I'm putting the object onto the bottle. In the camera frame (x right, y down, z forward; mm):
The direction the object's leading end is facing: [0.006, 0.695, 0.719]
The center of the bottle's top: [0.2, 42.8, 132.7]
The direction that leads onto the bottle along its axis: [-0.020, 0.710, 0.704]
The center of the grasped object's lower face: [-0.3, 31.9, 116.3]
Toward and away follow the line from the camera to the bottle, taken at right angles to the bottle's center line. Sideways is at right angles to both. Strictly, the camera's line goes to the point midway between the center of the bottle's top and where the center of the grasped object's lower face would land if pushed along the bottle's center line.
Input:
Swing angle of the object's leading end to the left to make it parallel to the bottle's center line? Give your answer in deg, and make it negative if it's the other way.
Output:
1
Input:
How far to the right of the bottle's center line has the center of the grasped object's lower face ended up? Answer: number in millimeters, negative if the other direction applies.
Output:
-0.8
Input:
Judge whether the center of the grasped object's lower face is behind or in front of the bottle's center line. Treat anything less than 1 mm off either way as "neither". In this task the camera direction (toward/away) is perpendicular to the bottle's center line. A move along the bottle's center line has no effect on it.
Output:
in front
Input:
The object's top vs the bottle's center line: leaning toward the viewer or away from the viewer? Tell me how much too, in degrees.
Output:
toward, 1°
